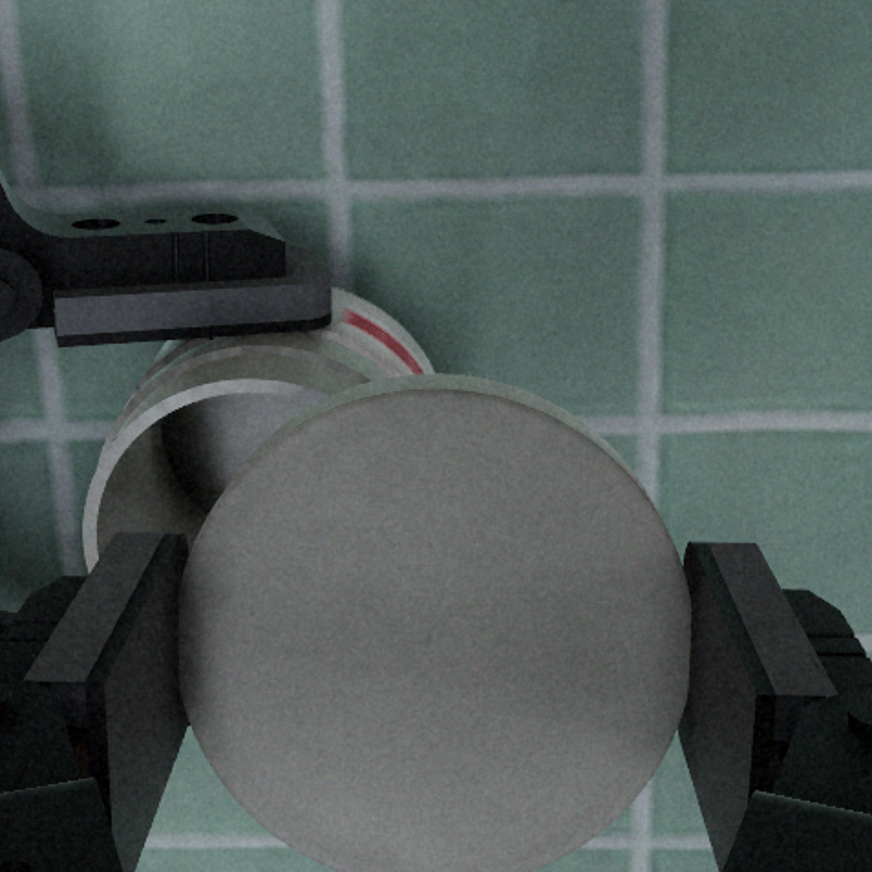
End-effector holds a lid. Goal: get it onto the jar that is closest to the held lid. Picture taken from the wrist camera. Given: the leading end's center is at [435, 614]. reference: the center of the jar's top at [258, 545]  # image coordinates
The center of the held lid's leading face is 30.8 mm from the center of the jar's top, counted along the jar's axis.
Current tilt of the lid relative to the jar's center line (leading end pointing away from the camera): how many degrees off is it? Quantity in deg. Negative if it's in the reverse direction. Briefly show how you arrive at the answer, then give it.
If it were straight, the lid would be seen about 28° from end-on
It's seen about 17° from end-on
Its back end leans 28 - 17 = 11° towards the camera, so its leading end points away from the camera
Final answer: 11

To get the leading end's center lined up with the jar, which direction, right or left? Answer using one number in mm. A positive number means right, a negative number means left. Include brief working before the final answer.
Leading end at [435, 614], jar at [258, 545]
Gap along the axis ≈ 30.8 mm
Pushed straight on, it lands at [440, 502]
Its miss has a component of 171.3 px right
Scale that way ≈ 7.74 px/mm
Offset = 171.3 / 7.74 = 22.1 mm
Final answer: -22.1

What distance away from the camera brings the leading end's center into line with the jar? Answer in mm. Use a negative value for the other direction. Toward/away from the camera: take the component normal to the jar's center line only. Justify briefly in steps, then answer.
Leading end at [435, 614], jar at [258, 545]
Gap along the axis ≈ 30.8 mm
Pushed straight on, it lands at [440, 502]
Its miss has a component of 75.8 px towards the camera
Scale that way ≈ 7.06 px/mm
Offset = 75.8 / 7.06 = 10.7 mm
Final answer: 10.7
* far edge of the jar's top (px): [232, 698]
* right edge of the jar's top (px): [432, 577]
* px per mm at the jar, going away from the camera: 7.0
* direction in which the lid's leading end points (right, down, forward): [0.01, -0.15, 0.99]
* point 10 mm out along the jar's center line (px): [247, 579]
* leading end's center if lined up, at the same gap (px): [220, 663]
